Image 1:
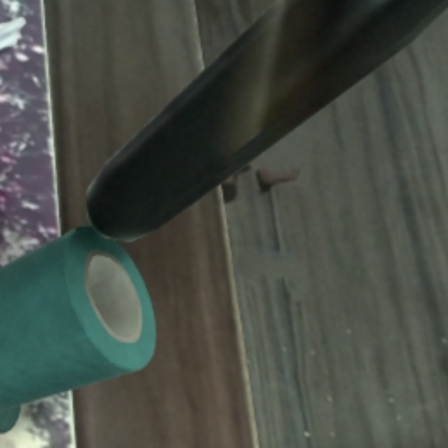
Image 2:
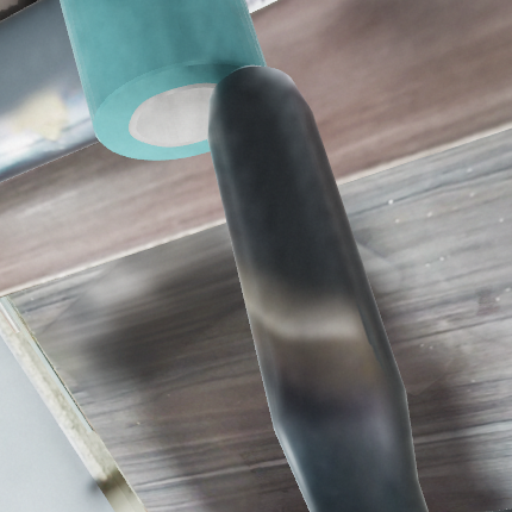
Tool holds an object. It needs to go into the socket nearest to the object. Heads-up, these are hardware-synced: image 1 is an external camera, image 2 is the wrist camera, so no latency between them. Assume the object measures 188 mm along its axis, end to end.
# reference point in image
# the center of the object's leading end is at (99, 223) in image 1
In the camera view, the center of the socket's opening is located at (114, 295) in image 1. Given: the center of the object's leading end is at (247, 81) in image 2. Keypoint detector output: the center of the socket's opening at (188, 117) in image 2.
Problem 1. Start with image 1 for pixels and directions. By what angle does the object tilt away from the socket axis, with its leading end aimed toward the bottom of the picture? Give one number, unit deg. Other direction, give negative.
11

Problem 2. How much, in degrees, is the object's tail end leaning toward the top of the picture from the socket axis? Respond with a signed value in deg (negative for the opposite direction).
11

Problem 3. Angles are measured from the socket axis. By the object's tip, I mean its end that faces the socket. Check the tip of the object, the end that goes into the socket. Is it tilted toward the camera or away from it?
Away from it

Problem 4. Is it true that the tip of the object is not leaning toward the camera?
Yes
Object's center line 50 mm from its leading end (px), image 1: (290, 63)
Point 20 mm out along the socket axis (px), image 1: (195, 263)
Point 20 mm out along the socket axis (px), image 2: (215, 208)
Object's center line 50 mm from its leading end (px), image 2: (315, 322)
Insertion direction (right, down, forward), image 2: [-0.30, -0.93, 0.19]
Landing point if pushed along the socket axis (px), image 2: (243, 69)
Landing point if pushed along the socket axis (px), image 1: (90, 227)
